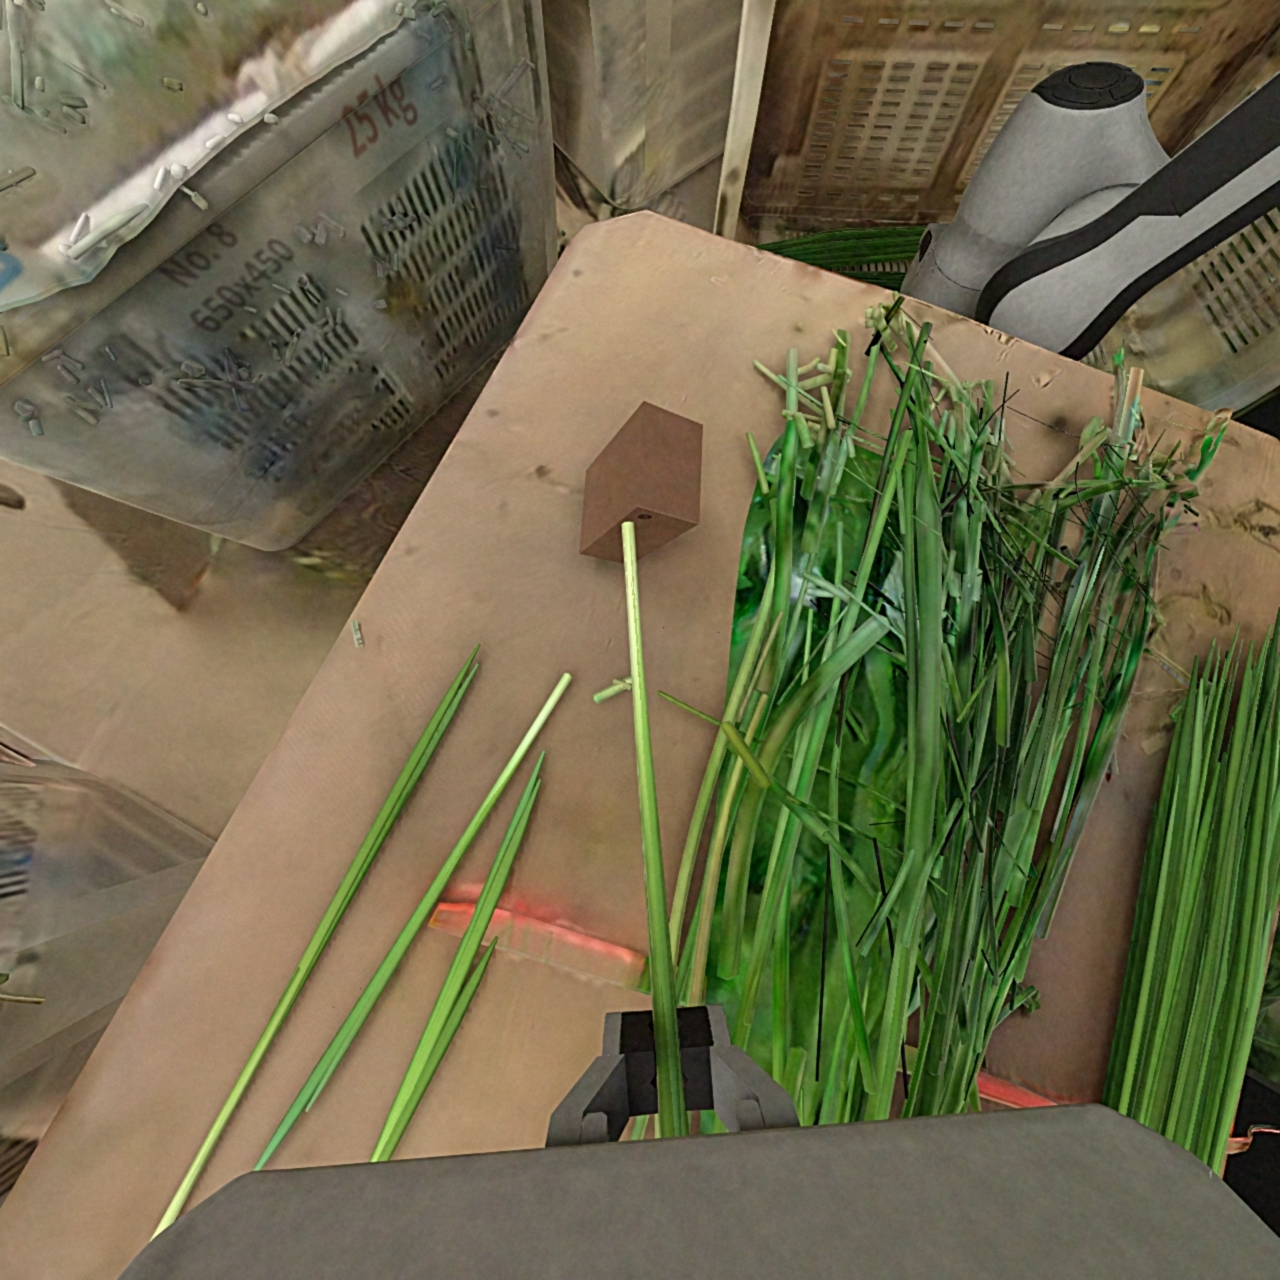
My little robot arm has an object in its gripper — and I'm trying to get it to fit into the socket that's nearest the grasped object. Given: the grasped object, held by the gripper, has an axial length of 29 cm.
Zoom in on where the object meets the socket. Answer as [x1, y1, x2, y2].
[550, 480, 680, 610]
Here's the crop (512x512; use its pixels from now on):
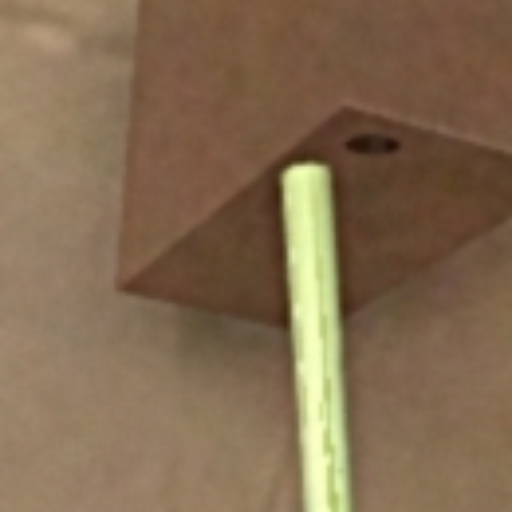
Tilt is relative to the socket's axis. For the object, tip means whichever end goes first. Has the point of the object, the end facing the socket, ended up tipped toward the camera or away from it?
Away from it
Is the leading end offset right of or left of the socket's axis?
left
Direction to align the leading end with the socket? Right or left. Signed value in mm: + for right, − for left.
7
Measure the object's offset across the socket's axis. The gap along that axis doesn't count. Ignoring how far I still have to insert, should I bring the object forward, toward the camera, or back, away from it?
I should bring it back.
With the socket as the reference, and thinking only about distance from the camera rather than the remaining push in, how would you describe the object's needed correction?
Further from the camera
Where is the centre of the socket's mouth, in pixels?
(373, 145)
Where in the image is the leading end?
(305, 165)
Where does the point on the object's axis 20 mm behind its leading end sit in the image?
(318, 345)
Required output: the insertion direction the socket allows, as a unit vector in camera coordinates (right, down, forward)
[0.06, -0.98, 0.18]
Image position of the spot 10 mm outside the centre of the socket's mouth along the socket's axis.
(368, 234)
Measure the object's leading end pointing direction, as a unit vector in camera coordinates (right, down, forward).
[-0.07, -0.96, 0.26]
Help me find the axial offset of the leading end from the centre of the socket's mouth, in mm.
5
